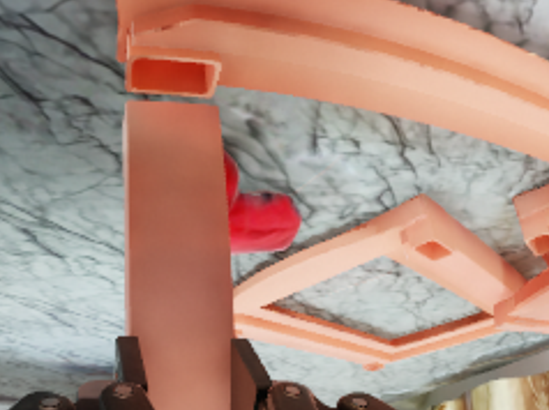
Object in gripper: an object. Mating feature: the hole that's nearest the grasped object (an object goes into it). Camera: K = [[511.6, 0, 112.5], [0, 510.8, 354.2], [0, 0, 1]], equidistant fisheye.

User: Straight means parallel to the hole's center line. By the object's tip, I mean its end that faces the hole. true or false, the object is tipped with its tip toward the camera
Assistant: true
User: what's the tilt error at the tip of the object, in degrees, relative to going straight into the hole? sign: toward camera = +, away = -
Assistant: +9°
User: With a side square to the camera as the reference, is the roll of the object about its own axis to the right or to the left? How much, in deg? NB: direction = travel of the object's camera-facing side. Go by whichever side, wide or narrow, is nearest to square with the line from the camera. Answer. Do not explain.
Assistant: right, 10°
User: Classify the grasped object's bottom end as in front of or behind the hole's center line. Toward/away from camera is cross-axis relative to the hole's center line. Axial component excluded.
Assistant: in front
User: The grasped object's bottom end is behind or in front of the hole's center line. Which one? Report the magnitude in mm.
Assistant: in front, 7 mm
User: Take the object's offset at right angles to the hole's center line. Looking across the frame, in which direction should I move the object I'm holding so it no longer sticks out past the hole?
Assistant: To the right.
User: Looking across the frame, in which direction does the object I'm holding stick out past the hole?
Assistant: To the left.
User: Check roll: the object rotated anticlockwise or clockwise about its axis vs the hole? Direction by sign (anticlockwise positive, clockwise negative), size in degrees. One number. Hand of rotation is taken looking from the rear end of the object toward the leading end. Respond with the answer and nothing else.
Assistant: -1
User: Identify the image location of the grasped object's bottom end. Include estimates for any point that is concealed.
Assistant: x=169, y=116
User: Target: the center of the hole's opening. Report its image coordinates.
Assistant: x=172, y=76
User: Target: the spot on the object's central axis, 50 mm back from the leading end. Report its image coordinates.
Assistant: x=175, y=231
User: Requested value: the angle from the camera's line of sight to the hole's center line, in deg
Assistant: 44°
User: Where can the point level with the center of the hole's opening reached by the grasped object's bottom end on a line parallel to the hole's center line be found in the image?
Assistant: x=167, y=65
